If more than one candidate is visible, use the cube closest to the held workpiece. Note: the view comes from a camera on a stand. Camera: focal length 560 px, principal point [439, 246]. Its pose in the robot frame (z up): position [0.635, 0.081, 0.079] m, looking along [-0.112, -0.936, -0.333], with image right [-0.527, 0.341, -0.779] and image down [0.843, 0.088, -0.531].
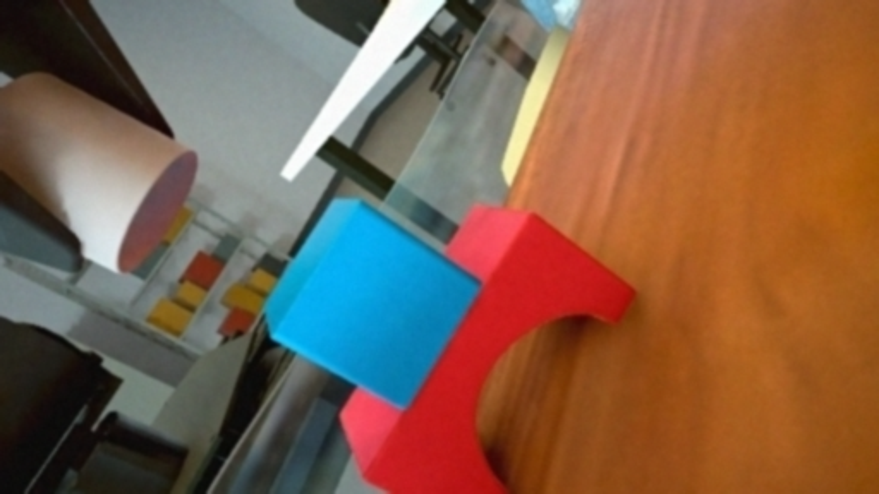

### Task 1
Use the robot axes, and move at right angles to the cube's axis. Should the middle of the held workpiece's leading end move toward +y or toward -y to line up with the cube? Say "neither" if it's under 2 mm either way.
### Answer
+y

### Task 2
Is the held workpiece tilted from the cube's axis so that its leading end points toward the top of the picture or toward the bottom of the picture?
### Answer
up

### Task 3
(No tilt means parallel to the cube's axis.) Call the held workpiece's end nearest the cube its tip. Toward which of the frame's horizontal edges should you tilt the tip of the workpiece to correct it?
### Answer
Toward the bottom edge

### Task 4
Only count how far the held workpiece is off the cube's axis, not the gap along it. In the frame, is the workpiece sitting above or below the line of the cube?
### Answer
Below

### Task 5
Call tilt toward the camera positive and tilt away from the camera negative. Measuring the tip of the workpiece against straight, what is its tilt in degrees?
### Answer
+9°

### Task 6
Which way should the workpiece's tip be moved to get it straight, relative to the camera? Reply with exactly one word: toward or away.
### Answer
away

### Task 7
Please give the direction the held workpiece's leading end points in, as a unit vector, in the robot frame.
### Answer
[-0.08, 0.16, -0.98]

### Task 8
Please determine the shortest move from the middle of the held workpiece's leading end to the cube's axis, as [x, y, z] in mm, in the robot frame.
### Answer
[-7.8, 14.3, 0.0]

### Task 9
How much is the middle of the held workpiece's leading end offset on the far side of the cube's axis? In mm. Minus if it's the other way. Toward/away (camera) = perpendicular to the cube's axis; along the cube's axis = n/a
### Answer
15

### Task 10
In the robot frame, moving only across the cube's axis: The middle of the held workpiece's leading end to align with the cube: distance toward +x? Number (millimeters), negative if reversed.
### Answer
-8

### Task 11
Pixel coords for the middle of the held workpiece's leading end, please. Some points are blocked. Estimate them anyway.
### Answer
[160, 212]

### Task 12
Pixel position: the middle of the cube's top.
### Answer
[306, 258]

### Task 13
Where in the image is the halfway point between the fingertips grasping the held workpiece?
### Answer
[131, 196]

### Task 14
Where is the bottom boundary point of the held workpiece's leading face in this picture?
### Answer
[123, 274]

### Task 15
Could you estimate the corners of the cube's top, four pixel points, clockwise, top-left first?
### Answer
[334, 197], [362, 198], [270, 339], [262, 306]

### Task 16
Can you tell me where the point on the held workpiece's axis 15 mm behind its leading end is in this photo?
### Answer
[88, 176]

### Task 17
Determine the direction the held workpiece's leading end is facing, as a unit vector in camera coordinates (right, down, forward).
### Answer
[0.86, 0.47, 0.19]

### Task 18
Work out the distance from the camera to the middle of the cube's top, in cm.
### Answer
11.4 cm

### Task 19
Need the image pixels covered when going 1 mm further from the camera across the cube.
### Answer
0.8

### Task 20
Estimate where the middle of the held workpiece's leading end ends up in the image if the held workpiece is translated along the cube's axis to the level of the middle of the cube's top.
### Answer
[279, 281]

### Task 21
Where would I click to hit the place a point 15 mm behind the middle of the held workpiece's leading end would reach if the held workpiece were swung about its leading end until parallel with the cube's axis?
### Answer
[88, 169]

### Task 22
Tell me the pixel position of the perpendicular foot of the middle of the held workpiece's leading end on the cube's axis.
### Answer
[176, 178]
